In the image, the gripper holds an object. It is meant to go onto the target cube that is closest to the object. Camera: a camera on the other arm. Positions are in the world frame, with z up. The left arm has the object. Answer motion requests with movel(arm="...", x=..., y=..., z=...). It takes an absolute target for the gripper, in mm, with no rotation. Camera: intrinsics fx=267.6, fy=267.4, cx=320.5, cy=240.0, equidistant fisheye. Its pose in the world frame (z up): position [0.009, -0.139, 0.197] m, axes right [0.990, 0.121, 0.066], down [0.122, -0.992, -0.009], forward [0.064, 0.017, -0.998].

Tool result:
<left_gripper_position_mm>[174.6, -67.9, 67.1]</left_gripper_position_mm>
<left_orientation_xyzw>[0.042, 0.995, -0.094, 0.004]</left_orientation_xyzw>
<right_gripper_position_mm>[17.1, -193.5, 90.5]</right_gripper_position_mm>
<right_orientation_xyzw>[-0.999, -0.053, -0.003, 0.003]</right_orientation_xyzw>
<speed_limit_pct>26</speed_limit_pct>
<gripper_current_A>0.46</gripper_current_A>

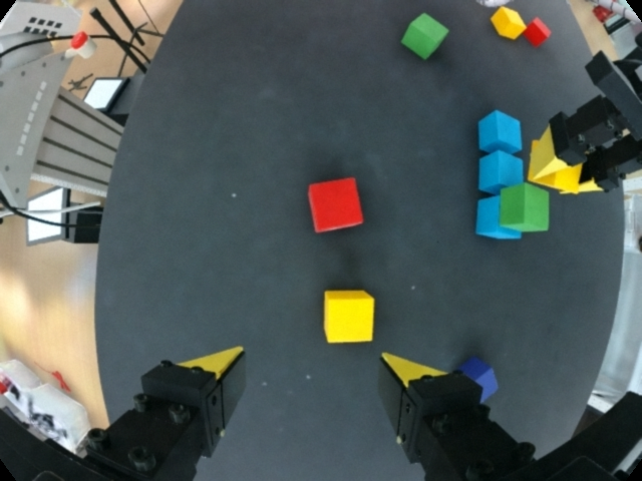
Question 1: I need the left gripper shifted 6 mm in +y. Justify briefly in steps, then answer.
Now at [174.6, -67.9, 67.1]
Move by [0.0, 6.0, 0.0]
x: 174.6 + 0.0 = 174.6
y: -67.9 + 6.0 = -61.9
z: 67.1 + 0.0 = 67.1
So: movel(arm="left", x=174.6, y=-61.9, z=67.1)
